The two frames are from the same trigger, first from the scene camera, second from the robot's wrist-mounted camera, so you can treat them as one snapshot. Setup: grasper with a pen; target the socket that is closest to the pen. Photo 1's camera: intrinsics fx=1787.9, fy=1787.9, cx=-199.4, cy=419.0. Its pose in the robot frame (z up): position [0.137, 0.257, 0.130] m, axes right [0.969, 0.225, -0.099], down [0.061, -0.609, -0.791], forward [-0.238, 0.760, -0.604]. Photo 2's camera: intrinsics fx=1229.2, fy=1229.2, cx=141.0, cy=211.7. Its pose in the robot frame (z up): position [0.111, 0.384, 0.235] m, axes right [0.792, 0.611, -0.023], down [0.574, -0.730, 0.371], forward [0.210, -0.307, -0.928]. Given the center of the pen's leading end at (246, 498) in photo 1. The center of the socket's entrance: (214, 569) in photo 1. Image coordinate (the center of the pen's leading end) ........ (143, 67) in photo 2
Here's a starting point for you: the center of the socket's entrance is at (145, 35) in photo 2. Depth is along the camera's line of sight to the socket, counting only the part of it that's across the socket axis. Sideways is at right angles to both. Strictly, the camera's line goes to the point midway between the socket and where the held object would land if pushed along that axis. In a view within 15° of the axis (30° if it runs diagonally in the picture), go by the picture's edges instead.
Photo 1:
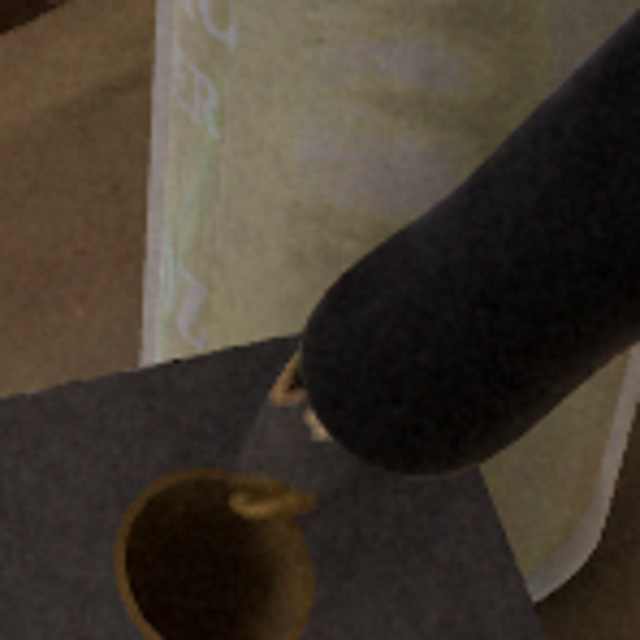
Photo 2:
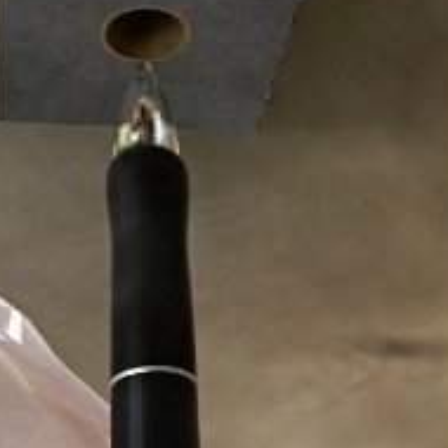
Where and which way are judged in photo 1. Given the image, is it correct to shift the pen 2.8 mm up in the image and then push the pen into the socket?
No. That move goes the wrong way. Swing the pen's tail end 3° down in the image, pivoting on its leading end. Shift the pen 2.8 mm down in the image. Then guide it straight in.
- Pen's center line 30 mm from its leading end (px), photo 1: (517, 285)
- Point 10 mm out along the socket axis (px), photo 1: (285, 530)
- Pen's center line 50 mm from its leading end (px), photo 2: (153, 370)
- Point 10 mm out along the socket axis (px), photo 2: (146, 87)
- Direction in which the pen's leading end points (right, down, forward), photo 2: [-0.02, -0.83, 0.55]
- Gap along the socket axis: 8.2 mm
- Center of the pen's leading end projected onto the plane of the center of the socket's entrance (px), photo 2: (142, 23)
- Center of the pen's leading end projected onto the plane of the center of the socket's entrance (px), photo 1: (191, 532)
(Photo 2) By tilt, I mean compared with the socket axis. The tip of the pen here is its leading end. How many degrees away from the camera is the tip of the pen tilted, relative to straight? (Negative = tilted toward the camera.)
4°
